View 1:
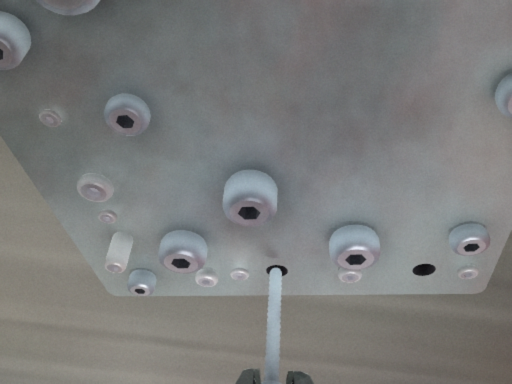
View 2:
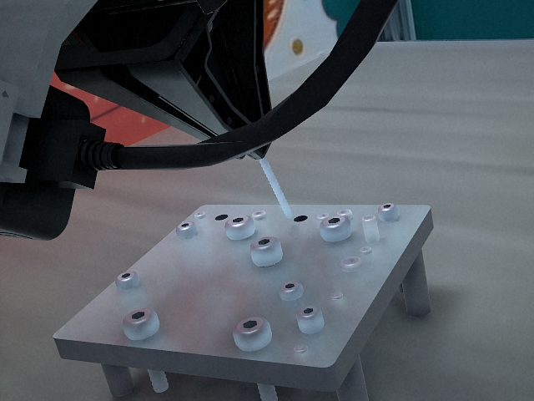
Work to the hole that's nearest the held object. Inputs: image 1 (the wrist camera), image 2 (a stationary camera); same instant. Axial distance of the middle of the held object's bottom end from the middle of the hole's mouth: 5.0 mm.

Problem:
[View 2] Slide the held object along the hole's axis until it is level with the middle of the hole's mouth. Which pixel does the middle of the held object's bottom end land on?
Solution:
(292, 226)
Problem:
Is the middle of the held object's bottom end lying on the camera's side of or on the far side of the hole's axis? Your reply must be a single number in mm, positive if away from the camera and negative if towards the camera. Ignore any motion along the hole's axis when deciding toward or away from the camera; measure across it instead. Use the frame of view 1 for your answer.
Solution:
-7.6
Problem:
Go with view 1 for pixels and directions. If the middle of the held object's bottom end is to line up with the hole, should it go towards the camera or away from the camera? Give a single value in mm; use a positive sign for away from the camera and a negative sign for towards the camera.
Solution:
7.6
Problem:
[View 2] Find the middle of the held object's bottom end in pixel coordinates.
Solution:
(289, 216)
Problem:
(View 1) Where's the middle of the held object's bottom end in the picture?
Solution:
(275, 271)
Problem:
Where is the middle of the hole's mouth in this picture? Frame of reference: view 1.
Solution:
(277, 270)
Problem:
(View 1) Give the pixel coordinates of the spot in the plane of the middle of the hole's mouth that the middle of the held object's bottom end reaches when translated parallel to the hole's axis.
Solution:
(276, 255)
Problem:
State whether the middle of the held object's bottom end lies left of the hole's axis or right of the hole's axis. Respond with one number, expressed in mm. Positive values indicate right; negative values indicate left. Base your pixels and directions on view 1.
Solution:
-0.3
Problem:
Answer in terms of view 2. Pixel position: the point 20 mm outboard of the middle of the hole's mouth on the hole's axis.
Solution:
(291, 175)
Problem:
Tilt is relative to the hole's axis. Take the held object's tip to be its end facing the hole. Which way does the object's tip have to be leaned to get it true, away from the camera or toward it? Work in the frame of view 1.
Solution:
Toward
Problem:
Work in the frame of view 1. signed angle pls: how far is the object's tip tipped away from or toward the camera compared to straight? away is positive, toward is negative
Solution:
+18°
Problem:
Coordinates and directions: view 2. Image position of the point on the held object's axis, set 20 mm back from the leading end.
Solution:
(272, 180)
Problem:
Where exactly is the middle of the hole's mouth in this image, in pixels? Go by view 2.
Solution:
(300, 218)
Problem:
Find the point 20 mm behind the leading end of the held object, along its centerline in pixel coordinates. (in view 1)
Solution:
(273, 328)
